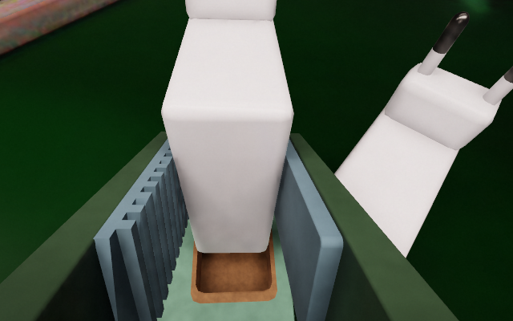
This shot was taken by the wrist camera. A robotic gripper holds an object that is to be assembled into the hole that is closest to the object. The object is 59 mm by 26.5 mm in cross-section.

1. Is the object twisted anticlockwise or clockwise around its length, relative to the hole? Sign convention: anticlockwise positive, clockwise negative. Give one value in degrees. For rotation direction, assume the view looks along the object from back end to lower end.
-1
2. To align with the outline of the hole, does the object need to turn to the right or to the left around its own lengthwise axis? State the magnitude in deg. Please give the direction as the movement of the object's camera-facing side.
Right, 1 degree
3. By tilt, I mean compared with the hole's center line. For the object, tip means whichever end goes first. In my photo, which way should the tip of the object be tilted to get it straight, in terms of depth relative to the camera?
Away from the camera
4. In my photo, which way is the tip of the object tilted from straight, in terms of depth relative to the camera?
Toward the camera
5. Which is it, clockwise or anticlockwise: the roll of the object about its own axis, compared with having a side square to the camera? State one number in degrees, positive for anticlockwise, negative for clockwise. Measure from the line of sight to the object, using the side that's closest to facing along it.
-1
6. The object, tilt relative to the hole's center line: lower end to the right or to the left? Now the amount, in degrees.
Left, 1 degree
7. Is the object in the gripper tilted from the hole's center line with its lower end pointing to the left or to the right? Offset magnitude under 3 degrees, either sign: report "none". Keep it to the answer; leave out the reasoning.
none
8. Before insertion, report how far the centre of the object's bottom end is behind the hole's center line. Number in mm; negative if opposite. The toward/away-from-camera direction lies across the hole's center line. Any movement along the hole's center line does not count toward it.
9.1
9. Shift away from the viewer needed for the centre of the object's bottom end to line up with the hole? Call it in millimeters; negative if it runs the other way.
-9.1
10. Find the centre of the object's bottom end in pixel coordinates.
(232, 192)
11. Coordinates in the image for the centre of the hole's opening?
(233, 216)
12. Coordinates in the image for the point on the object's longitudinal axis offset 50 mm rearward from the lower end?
(231, 87)
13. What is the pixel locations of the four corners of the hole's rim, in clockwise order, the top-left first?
(202, 159), (262, 158), (272, 290), (195, 293)
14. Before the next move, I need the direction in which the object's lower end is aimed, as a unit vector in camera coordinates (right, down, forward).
[-0.03, 0.63, 0.78]
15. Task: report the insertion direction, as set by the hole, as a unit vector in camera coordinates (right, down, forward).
[-0.02, 0.50, 0.87]
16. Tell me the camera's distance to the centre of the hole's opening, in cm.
11.7 cm
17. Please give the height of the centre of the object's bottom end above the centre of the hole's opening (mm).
5.0 mm
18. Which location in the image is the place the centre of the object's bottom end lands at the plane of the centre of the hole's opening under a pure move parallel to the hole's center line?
(233, 198)
